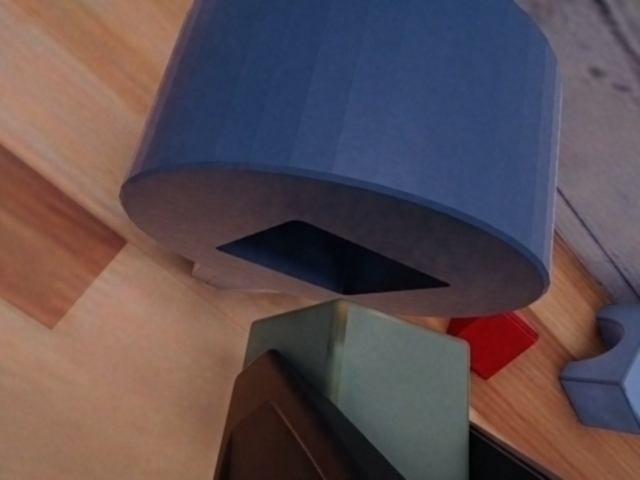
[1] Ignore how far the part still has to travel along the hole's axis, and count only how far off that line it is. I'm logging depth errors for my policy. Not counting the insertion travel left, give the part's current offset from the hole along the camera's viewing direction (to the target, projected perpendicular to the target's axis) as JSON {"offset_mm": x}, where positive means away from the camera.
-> {"offset_mm": 3.0}
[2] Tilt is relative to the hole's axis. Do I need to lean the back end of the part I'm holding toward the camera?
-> No.
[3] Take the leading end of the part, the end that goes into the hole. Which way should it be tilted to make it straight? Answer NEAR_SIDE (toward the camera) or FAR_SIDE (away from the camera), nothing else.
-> NEAR_SIDE
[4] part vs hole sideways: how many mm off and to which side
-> 7.8 mm, right
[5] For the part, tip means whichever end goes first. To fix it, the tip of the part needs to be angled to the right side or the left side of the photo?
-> It needs to be angled to the right side.
